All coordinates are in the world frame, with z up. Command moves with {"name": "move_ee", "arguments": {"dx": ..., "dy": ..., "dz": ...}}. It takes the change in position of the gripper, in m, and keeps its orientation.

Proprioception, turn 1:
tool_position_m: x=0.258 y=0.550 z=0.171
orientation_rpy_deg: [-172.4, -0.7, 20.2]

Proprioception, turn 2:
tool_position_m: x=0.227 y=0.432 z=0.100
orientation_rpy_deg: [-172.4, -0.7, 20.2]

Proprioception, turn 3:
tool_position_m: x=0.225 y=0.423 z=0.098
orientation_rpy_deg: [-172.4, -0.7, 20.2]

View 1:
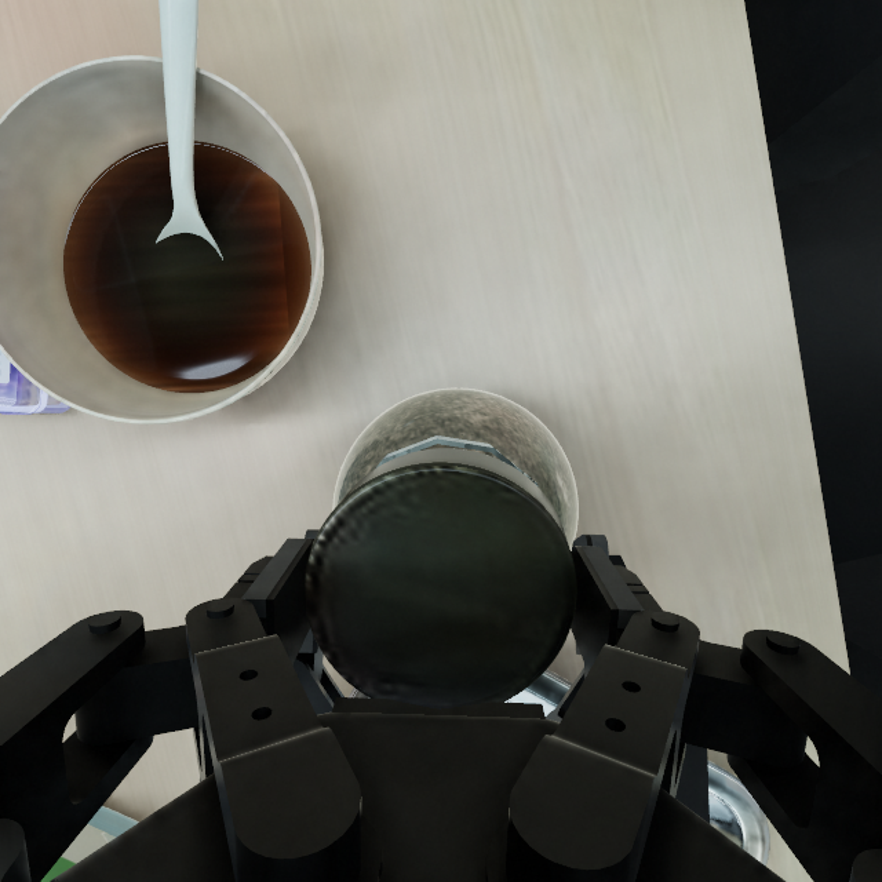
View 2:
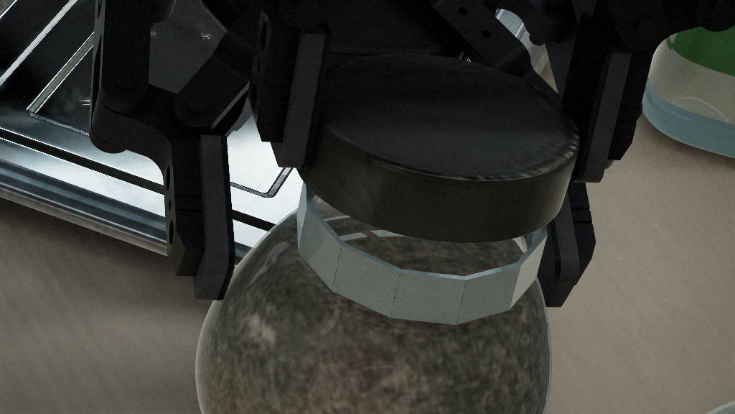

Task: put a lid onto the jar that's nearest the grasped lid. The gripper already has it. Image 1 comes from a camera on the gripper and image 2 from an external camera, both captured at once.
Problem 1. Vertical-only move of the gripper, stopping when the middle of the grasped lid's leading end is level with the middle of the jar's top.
{"name": "move_ee", "arguments": {"dx": 0.000, "dy": 0.000, "dz": -0.005}}
